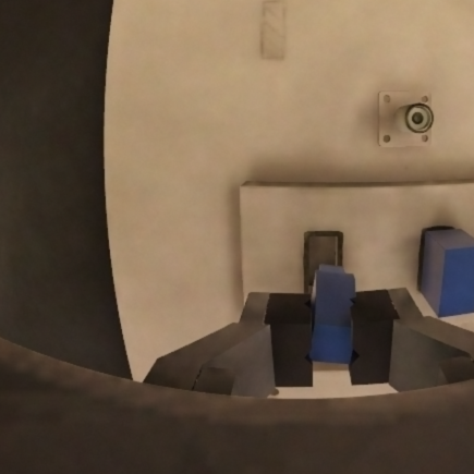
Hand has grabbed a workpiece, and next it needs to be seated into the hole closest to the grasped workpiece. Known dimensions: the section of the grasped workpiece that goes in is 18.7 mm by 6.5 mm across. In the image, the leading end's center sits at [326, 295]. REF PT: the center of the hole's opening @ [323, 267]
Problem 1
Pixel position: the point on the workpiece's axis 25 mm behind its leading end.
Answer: [332, 341]

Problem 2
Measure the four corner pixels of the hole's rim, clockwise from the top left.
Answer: [308, 236], [338, 236], [336, 296], [308, 297]

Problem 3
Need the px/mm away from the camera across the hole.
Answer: 3.0

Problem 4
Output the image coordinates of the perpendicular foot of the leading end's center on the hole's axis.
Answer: [324, 283]

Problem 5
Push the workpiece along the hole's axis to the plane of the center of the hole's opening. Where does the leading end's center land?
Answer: [325, 278]

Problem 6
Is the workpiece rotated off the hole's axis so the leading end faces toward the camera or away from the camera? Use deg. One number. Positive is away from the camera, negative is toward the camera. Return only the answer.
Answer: 2

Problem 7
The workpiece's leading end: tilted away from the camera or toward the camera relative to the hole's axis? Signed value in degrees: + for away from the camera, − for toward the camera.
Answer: 2

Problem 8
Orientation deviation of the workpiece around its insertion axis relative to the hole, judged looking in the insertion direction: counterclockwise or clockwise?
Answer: clockwise

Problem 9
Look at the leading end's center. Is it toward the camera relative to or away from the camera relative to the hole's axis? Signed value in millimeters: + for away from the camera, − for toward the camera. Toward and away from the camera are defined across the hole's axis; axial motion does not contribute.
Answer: 3.9

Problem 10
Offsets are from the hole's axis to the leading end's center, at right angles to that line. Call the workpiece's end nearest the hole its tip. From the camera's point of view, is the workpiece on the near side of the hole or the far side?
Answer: The far side.

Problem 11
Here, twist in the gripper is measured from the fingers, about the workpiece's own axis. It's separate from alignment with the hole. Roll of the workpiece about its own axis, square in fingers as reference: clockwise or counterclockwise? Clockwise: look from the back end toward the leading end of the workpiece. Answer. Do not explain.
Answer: clockwise
